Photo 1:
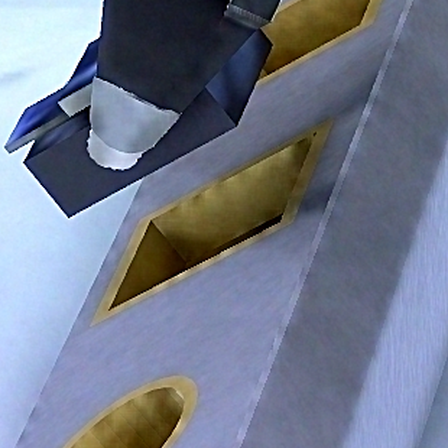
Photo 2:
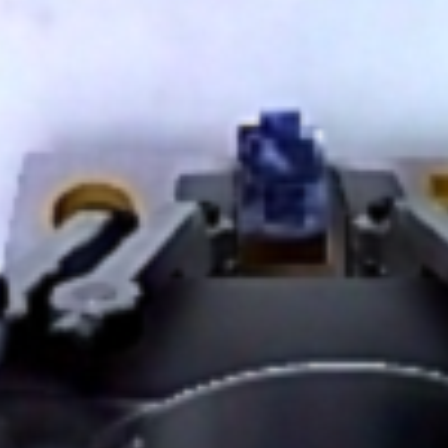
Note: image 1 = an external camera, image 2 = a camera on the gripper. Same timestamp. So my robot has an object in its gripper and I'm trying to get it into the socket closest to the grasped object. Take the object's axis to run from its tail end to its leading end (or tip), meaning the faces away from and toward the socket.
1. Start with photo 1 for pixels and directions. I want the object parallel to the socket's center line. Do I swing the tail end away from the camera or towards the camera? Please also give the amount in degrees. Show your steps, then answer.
Leading end at [171, 131]
10 mm back along its center line: [120, 68]
If it were straight, that would be at [120, 68]
The difference has a component of 0.1 px away from the camera
At about 2.31 px/mm, that's 0.1 / 2.31 = 0.0 mm
Its tail end leans asin(0.0 / 10) = 0° that way
Answer: 0°
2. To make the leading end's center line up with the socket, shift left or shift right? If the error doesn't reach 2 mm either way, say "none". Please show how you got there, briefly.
Leading end at [171, 131], socket at [212, 221]
Gap along the axis ≈ 13.6 mm
Pushed straight in, it lands at [239, 214]
Its miss has a component of 24.5 px right
Scale that way ≈ 8.25 px/mm
Offset = 24.5 / 8.25 = 3.0 mm
Answer: Left
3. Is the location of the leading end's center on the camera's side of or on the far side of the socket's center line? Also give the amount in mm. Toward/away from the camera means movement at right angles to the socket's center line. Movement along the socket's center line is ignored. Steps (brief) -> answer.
Photo 1: leading end at [171, 131], socket at [212, 221]
Photo 2: leading end at [280, 195], socket at [286, 217]
Let g be the gap along the axis, d the offset away from photo 1's camera, and s the offset to the right in photo 1
s ≈ 3.0 mm
In photo 1 it looks 11.4 mm out along the axis: 0.95 g + 0.32 d = 11.4
In photo 2 it looks -1.7 mm across the axis (right is positive): 0.81 d + 0.59 s = -1.7
Solving: g = 13.4 mm, d = -4.3 mm
Answer: Camera's side, 4.3 mm
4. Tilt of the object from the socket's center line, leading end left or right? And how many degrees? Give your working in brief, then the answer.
Leading end at [171, 131]
10 mm back along its center line: [120, 68]
If it were straight, that would be at [120, 68]
The difference has a component of 0.6 px right
At about 8.42 px/mm, that's 0.6 / 8.42 = 0.1 mm
Its tail end leans asin(0.1 / 10) = 1° that way, so its leading end points left
Answer: Left, 1°
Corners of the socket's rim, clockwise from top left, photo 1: [150, 220], [316, 131], [279, 222], [108, 310]
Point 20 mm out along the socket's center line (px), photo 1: [113, 99]
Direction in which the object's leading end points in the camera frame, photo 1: [0.60, 0.75, 0.26]
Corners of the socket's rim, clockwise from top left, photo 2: [244, 174], [326, 175], [331, 263], [243, 262]
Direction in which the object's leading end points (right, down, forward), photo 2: [-0.03, 0.75, 0.66]
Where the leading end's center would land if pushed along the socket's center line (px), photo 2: [278, 233]
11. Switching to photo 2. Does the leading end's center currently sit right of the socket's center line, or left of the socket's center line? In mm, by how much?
Left, 1.7 mm
